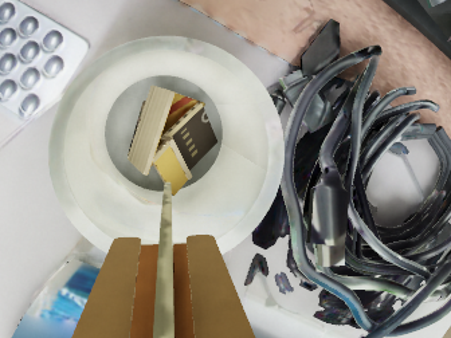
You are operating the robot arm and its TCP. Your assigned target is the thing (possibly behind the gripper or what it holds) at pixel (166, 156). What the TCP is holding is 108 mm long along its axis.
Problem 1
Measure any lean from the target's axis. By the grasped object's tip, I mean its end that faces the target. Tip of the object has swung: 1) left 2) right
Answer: 2
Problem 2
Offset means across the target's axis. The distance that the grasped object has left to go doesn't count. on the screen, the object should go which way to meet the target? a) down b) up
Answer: b
